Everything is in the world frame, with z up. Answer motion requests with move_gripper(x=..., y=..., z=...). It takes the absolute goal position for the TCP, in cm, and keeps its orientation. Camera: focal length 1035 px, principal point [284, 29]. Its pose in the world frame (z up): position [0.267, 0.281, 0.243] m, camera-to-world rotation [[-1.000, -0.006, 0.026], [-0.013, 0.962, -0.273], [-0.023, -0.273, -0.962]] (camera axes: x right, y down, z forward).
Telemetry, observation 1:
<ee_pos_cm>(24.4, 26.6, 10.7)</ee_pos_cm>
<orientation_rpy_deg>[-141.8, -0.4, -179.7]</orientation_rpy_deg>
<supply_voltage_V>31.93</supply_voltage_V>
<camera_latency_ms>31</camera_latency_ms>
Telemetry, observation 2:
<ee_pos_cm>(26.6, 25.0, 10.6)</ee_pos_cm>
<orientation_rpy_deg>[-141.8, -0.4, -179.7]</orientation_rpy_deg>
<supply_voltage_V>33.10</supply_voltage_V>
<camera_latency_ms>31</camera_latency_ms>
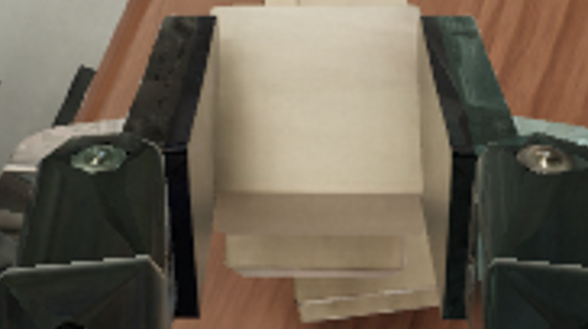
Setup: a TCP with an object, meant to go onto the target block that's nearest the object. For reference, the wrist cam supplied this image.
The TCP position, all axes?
(26.6, 25.0, 10.6)
